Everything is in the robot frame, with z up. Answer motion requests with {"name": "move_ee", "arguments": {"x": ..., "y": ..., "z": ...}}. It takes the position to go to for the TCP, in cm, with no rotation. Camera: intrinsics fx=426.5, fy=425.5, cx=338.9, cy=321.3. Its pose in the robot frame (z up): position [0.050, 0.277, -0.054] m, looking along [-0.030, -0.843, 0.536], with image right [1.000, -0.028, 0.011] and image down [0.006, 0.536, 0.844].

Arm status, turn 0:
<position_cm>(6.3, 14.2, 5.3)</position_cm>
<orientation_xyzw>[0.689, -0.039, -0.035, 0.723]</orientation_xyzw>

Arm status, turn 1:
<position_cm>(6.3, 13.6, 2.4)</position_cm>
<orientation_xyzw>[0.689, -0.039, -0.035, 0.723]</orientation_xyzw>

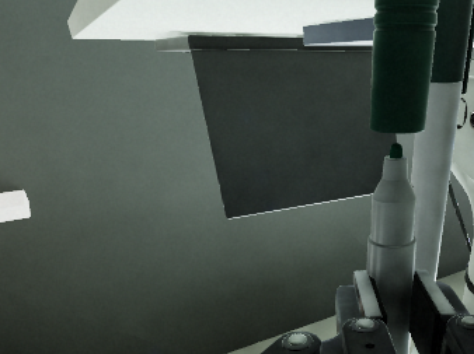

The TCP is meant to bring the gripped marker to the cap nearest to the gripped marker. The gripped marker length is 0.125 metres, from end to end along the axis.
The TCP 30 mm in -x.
{"name": "move_ee", "arguments": {"x": 3.3, "y": 13.6, "z": 2.4}}
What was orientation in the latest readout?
[0.689, -0.039, -0.035, 0.723]
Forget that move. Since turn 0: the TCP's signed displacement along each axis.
(0.0, -0.6, -2.9)
